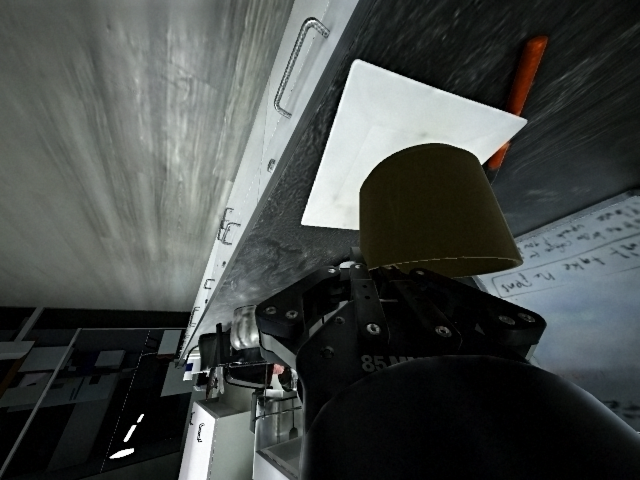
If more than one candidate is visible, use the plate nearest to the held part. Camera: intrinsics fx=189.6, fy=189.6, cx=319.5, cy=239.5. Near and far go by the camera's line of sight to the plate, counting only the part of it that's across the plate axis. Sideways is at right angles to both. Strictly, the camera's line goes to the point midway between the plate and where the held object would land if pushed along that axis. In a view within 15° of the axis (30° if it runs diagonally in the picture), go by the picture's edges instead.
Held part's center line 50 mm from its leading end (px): (419, 223)
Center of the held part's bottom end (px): (410, 175)
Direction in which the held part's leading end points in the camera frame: [0.00, -0.95, 0.32]
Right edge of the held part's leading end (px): (462, 157)
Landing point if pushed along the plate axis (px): (400, 158)
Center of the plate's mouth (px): (393, 181)
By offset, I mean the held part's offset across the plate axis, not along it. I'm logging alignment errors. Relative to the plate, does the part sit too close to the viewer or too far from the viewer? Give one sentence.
It sits too close to the viewer.
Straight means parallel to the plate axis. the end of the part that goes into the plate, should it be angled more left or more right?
left
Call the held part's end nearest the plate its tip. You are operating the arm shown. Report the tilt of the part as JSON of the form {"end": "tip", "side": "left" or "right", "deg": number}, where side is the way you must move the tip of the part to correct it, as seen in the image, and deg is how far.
{"end": "tip", "side": "left", "deg": 13}
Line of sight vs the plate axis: 47°
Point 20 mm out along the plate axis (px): (399, 193)
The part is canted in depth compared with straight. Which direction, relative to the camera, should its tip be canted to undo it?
Away from the camera
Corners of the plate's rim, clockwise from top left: (364, 62), (521, 125), (405, 230), (306, 219)
